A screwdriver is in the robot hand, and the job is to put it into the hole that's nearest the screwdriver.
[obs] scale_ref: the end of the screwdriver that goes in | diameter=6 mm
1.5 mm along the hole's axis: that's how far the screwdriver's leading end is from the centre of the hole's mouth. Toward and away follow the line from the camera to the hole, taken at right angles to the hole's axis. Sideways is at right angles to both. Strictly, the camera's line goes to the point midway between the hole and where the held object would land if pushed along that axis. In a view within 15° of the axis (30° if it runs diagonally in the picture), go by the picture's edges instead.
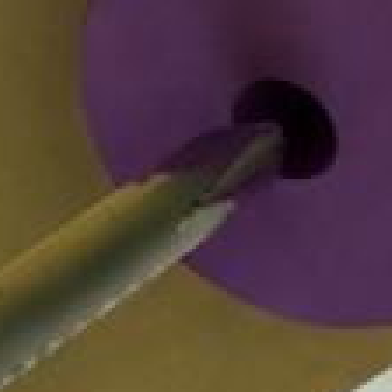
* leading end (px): (274, 134)
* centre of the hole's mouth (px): (283, 129)
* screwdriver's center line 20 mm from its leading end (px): (95, 262)
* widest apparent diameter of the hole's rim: 117 px
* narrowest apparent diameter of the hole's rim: 88 px
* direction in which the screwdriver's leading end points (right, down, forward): [0.70, -0.40, 0.59]
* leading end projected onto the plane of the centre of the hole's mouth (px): (284, 124)
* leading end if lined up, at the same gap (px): (274, 139)
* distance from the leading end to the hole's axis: 0.4 mm
